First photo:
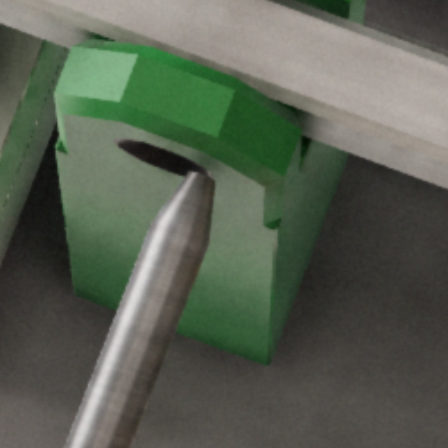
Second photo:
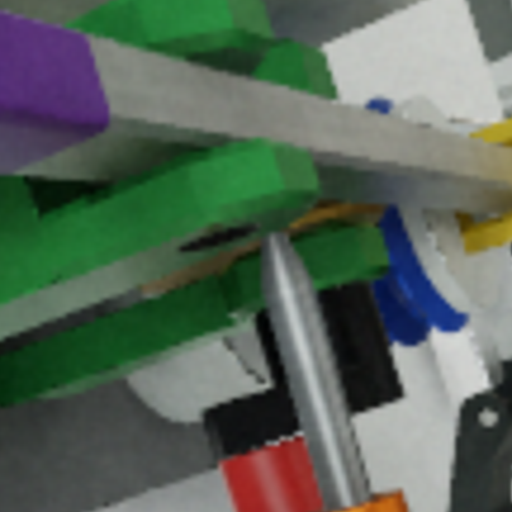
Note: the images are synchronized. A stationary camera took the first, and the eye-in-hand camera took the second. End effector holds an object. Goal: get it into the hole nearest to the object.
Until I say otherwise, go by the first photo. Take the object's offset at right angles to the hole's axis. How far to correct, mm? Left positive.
4.1 mm
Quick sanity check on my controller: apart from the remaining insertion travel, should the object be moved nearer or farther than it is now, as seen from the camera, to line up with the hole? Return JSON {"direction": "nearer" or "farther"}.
{"direction": "farther"}
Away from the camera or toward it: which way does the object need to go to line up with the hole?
away
